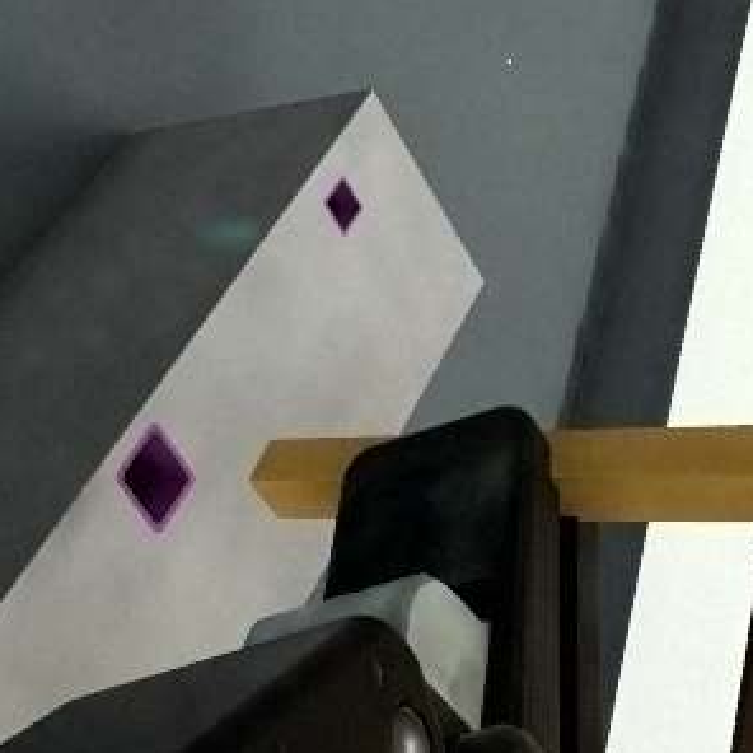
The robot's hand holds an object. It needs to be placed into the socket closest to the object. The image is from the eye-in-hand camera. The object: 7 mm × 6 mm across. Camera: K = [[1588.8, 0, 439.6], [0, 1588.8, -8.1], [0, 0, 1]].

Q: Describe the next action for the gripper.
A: Turn the object 4.6° clockwise, as seen from its tail end. Then slide it straight in.
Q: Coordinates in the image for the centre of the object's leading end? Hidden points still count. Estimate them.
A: (275, 478)
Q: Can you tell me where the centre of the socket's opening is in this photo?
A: (156, 477)
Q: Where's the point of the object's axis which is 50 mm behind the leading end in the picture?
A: (669, 474)
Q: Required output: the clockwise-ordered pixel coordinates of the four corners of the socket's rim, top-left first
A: (154, 429), (190, 478), (157, 527), (120, 477)
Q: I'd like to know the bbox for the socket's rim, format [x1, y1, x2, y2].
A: [120, 429, 190, 527]
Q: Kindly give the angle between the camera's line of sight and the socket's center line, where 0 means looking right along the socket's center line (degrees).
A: 43.4°
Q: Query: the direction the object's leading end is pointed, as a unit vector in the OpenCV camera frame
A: [-0.80, 0.18, 0.57]
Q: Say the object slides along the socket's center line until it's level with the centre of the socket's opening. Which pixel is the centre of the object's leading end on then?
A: (155, 479)
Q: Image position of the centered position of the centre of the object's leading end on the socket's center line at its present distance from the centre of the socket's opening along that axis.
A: (277, 477)
